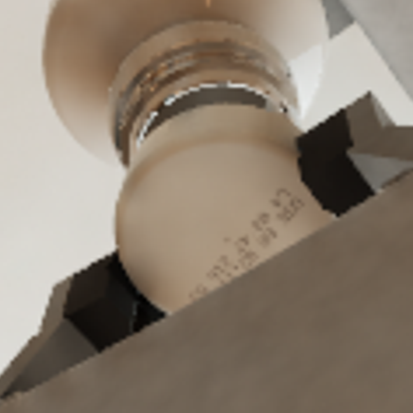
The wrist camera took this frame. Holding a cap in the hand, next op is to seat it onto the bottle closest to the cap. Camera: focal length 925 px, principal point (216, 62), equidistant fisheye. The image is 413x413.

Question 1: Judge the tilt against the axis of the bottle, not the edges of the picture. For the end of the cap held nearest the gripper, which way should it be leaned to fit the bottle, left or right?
right
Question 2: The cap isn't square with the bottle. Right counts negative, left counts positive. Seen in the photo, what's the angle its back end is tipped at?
10.1°
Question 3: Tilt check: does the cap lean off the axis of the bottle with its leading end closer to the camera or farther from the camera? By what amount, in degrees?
farther, 14.1 deg
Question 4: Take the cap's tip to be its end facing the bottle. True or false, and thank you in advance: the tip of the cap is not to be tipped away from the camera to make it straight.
True
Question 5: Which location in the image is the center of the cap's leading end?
(229, 205)
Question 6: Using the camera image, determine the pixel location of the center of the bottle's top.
(216, 154)
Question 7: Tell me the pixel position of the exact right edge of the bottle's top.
(298, 129)
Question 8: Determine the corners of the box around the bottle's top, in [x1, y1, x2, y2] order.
[130, 78, 299, 222]
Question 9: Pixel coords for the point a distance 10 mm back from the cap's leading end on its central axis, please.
(226, 230)
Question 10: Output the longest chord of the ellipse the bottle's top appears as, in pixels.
171 px
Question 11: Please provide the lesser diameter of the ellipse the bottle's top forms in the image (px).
140 px
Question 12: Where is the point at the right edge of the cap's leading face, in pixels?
(336, 180)
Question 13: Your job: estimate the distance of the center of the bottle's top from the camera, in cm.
17.9 cm
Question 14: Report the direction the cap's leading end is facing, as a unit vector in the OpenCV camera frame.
[0.07, -0.29, 0.95]
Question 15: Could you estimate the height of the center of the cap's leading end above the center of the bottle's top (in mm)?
17.2 mm
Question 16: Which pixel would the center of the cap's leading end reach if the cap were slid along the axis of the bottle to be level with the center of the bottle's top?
(214, 152)
